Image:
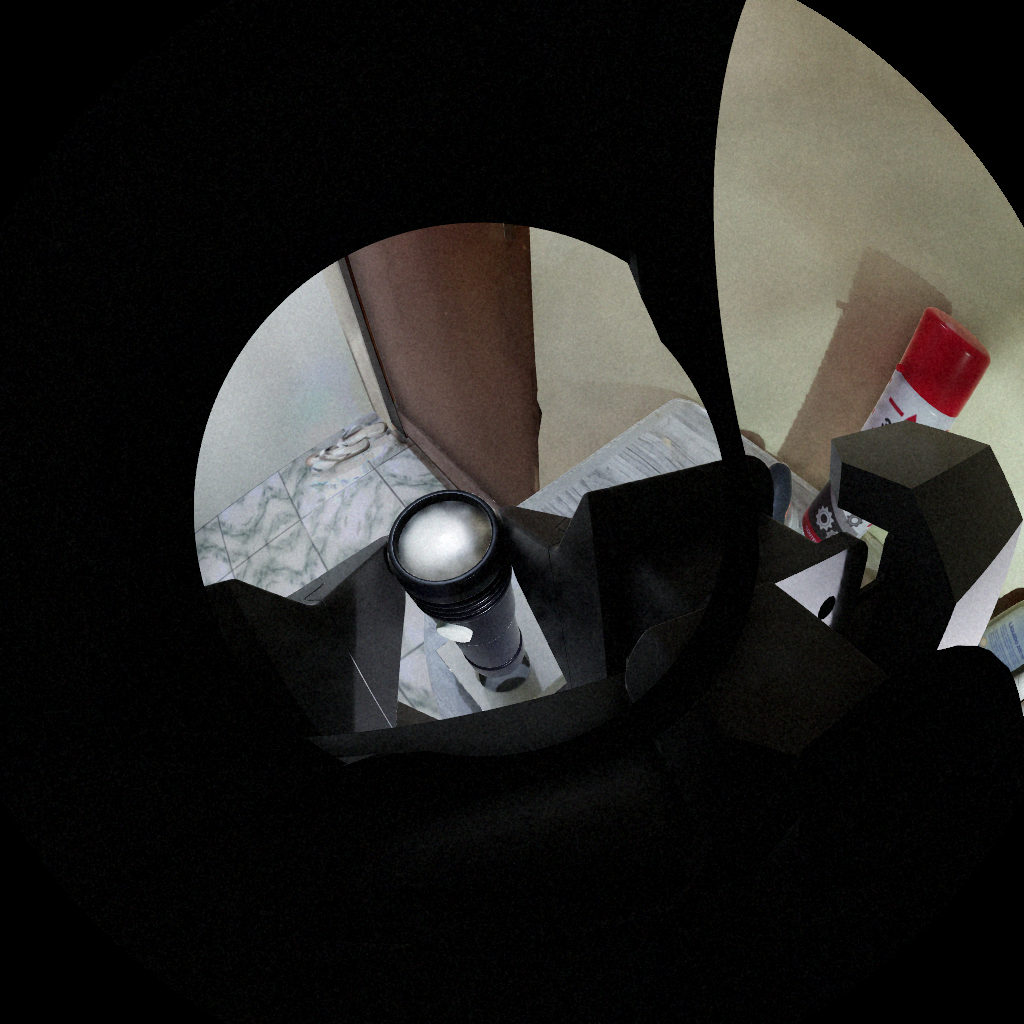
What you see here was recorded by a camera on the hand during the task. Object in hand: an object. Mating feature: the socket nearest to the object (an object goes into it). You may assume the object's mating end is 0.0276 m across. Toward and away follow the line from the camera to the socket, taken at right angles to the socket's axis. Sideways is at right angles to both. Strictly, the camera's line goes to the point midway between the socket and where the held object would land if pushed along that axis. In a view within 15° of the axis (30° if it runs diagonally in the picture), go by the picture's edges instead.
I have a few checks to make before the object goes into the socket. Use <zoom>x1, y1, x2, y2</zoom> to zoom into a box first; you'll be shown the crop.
<zoom>390, 530, 600, 740</zoom>
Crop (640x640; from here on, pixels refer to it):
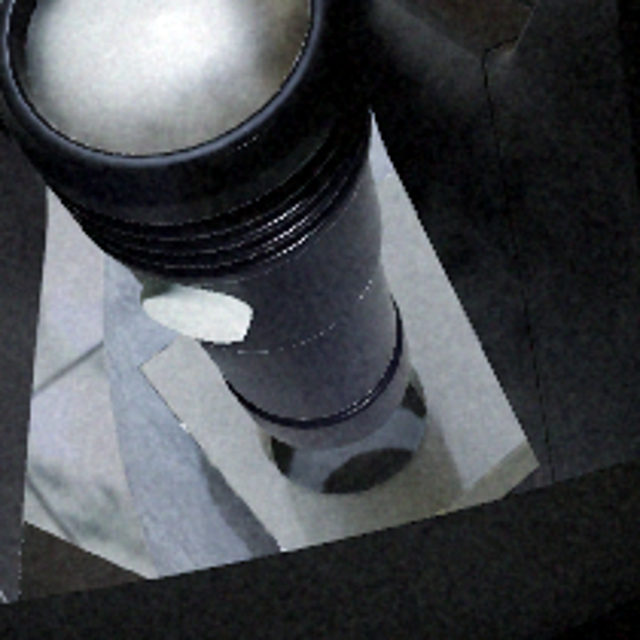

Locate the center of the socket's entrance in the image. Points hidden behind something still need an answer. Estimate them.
[339, 411]

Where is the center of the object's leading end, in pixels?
[322, 366]

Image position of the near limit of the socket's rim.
[374, 487]

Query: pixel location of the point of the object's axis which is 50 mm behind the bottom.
[267, 253]

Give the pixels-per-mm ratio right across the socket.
5.8

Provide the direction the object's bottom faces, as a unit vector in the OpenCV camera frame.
[0.09, 0.58, 0.81]

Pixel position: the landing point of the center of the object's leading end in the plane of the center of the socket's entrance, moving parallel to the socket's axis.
[336, 398]

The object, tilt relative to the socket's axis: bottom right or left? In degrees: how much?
right, 0.8°

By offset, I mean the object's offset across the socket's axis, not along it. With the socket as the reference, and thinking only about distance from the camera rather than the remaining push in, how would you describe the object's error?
Further from the camera than the target

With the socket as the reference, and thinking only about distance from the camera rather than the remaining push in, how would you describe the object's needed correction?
Closer to the camera
